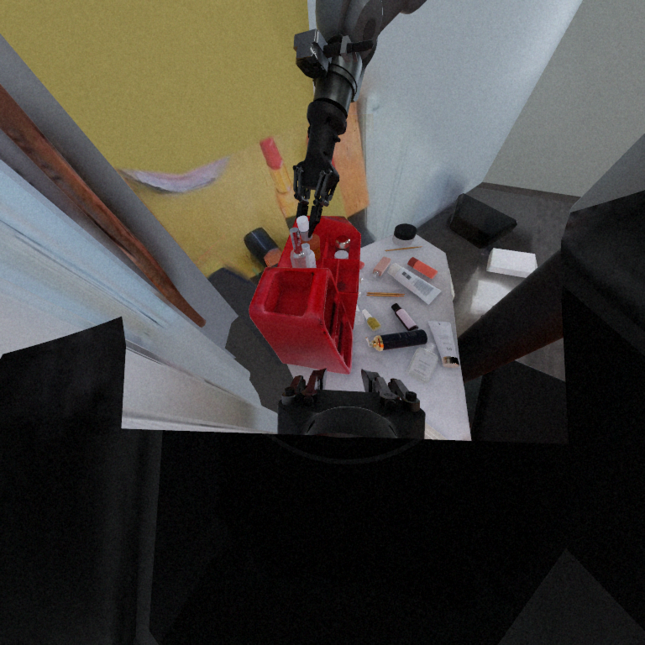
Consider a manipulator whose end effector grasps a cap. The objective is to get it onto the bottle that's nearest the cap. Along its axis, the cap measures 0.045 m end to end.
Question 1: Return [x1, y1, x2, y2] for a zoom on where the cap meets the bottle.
[260, 200, 360, 300]
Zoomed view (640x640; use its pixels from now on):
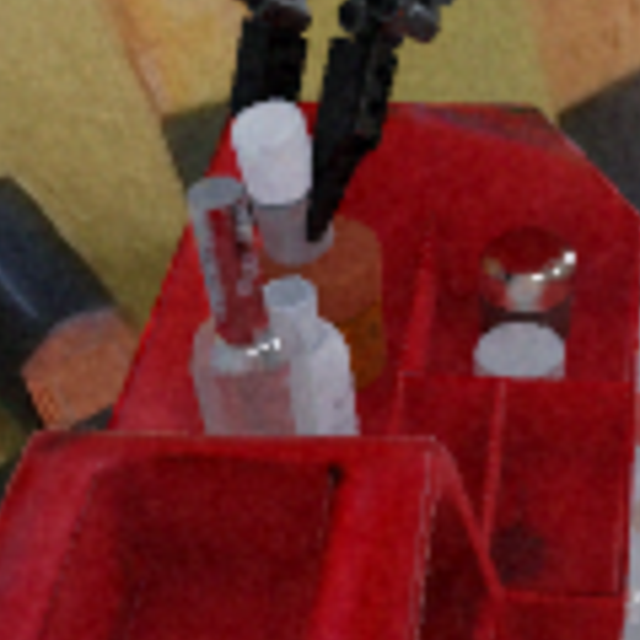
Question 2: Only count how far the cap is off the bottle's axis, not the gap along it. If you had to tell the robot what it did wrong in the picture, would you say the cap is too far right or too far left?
I'd say it's too far right.
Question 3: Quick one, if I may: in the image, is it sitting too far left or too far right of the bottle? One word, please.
right
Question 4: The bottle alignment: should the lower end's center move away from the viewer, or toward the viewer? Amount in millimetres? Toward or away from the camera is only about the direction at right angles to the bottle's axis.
Hard to tell from this view: somewhere between 8.0 mm toward and 5.0 mm away. I'd look again from closer, or from another side.
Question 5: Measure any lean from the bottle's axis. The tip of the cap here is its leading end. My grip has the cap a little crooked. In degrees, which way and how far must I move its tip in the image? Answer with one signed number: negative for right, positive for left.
7°
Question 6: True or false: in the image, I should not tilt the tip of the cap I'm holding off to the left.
False
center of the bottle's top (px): (287, 293)
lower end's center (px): (300, 243)
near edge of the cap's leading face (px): (304, 265)
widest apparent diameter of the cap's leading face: 71 px
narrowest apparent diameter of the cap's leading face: 45 px
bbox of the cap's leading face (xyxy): [266, 219, 334, 267]
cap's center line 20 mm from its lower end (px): (285, 191)
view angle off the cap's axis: 55°
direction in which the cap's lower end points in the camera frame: [0.18, 0.47, 0.86]
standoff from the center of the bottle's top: 15.6 mm
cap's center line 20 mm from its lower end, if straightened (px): (292, 188)
